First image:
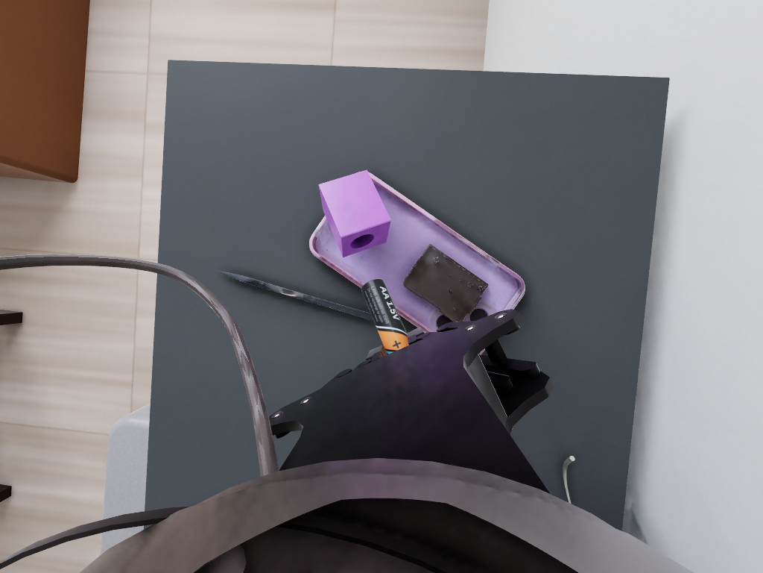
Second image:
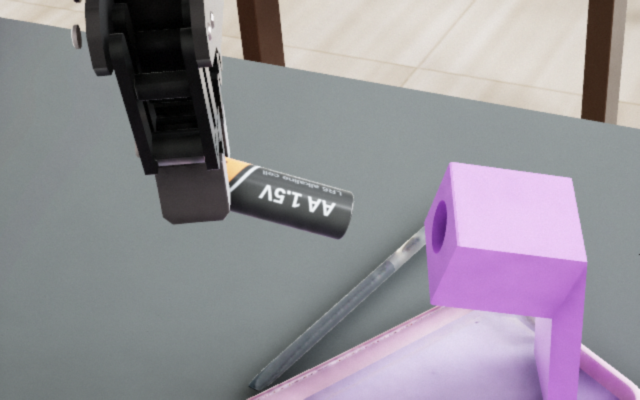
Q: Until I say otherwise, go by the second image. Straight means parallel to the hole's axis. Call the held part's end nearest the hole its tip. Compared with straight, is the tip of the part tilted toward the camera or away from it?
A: The tip is tilted 6° away from the camera.
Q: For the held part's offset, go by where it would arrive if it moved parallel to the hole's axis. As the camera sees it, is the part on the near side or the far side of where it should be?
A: the far side
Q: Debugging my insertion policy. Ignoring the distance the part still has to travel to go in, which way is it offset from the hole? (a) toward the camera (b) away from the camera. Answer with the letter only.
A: b
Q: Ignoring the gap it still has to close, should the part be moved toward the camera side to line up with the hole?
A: Yes
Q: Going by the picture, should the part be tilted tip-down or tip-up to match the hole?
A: tip-up
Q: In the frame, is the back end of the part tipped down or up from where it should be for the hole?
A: up
